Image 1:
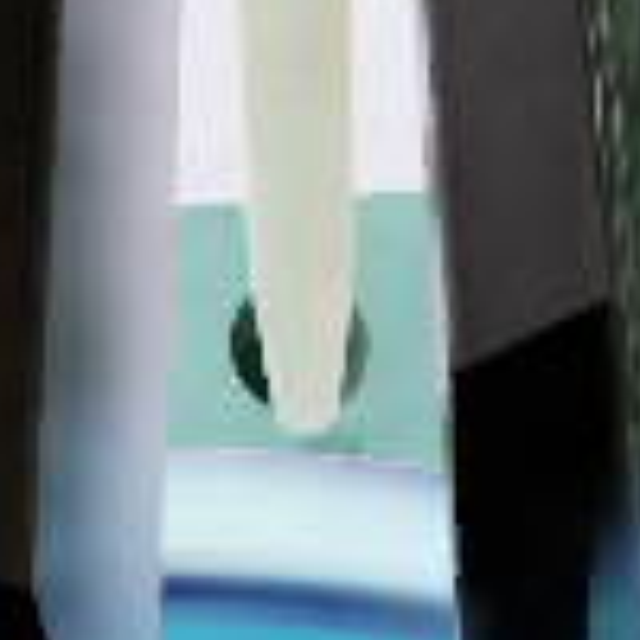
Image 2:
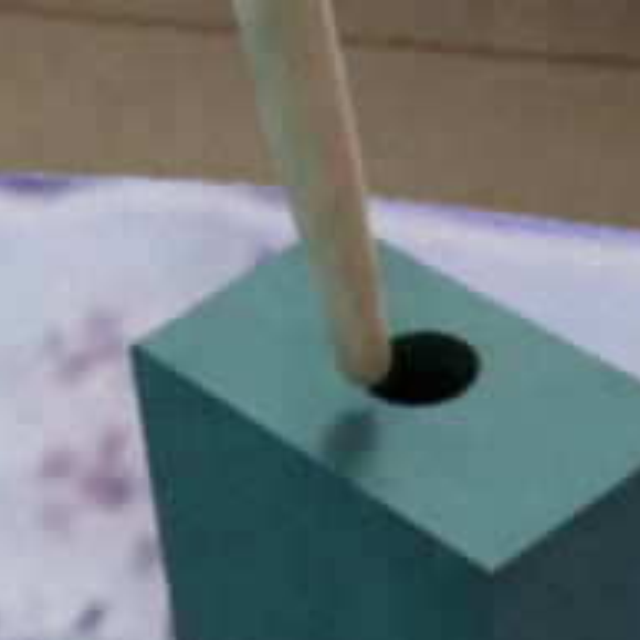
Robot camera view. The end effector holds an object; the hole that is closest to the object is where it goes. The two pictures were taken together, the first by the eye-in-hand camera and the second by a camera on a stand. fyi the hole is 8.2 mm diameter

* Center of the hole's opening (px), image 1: (300, 344)
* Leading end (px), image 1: (306, 407)
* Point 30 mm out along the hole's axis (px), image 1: (351, 101)
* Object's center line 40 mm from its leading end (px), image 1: (297, 129)
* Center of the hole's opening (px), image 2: (419, 368)
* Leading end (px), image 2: (367, 374)
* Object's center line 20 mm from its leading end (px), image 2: (310, 126)
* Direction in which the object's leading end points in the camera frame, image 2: [0.29, 0.72, 0.63]
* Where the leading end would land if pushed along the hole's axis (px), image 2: (368, 398)
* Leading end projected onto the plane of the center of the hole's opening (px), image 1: (303, 423)
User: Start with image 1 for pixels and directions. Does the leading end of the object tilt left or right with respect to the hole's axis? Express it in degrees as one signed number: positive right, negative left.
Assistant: 5
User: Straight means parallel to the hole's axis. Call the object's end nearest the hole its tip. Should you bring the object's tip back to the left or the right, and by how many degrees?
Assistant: The left, 5°
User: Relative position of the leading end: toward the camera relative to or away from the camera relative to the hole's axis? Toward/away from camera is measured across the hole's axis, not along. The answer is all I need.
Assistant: Toward
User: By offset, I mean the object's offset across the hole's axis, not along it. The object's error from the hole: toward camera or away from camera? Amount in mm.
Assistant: Toward camera, 4 mm.
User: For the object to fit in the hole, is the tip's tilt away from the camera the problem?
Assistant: Yes
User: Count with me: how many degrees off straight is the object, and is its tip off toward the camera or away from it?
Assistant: 5 degrees, away from the camera.
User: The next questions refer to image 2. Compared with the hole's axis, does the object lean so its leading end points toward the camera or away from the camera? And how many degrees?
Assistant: Toward, 3°
